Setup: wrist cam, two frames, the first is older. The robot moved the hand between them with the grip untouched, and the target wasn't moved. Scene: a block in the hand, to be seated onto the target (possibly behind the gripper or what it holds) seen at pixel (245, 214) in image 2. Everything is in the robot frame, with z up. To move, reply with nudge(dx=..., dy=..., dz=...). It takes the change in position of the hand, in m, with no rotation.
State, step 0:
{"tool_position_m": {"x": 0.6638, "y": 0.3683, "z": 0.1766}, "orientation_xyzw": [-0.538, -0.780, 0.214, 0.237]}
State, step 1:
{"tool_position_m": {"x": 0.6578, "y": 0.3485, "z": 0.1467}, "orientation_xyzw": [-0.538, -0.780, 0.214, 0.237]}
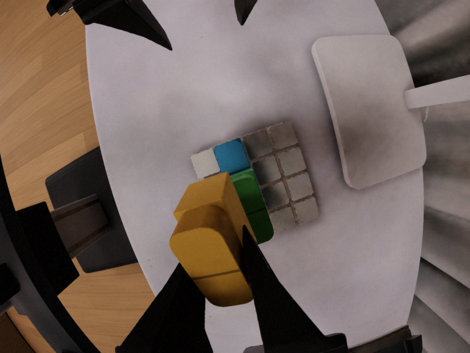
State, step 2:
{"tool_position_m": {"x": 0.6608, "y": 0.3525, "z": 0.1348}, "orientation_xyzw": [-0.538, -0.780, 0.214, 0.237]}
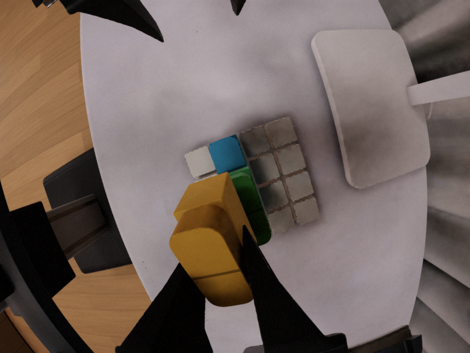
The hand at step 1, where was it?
{"x": 0.6578, "y": 0.3485, "z": 0.1467}
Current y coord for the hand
0.3525
